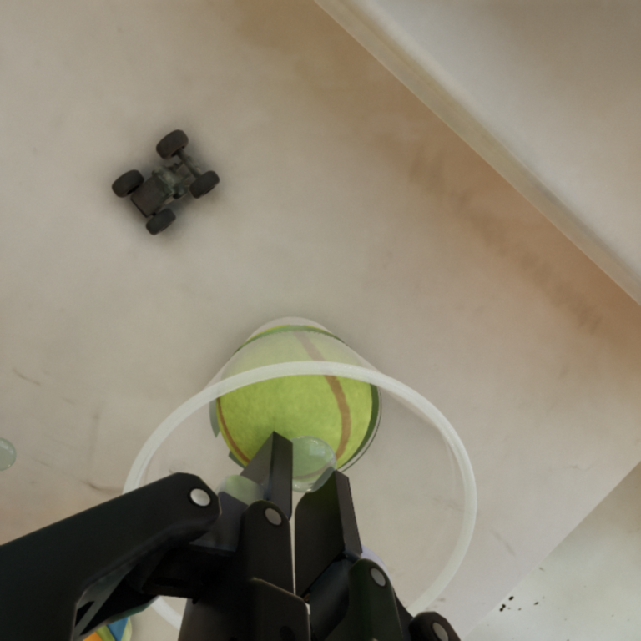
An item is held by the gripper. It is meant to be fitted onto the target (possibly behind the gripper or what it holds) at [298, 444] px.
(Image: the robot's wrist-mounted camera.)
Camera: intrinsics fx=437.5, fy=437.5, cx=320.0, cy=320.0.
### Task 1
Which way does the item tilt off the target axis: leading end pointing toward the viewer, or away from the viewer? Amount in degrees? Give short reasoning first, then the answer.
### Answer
If it were straight, the item would be seen about 35° from end-on
It's seen about 33° from end-on
Its rear end leans 35 - 33 = 2° toward the viewer, so its leading end points away from the viewer
=> Away, 2 degrees

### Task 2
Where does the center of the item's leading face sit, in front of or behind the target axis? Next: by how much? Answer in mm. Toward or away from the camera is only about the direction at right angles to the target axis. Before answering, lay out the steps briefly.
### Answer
Leading end at (305, 459), target at (298, 444)
Gap along the axis ≈ 5.9 mm
Pushed straight on, it lands at (304, 449)
Its miss has a component of 5.3 px away from the viewer
Scale that way ≈ 2.45 px/mm
Offset = 5.3 / 2.45 = 2.2 mm
=> Behind, 2.2 mm

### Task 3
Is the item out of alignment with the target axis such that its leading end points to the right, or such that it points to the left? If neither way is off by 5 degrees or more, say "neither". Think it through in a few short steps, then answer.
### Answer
Leading end at (305, 459)
10 mm back along its center line: (306, 477)
If it were straight, that would be at (307, 478)
The difference has a component of 1.0 px to the left
At about 3.14 px/mm, that's 1.0 / 3.14 = 0.3 mm
Its rear end leans asin(0.3 / 10) = 2° that way, so its leading end points to the right
=> neither
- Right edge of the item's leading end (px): (334, 456)
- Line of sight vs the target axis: 33 degrees
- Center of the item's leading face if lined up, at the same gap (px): (299, 454)
